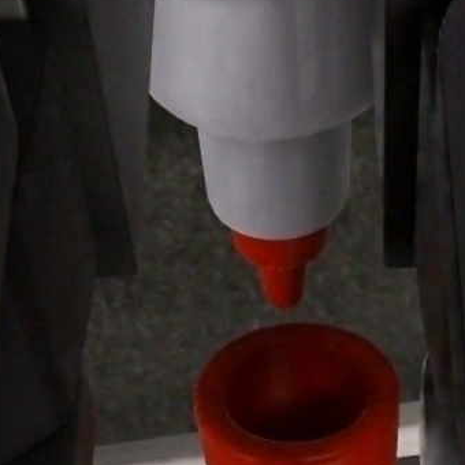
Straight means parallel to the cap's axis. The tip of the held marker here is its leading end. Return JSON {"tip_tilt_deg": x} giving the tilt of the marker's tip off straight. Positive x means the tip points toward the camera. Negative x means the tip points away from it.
{"tip_tilt_deg": -7}
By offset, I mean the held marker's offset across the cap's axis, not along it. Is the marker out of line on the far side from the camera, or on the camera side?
On the far side from the camera, 2.6 mm.
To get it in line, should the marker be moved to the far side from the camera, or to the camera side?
To the camera side, 2.6 mm.
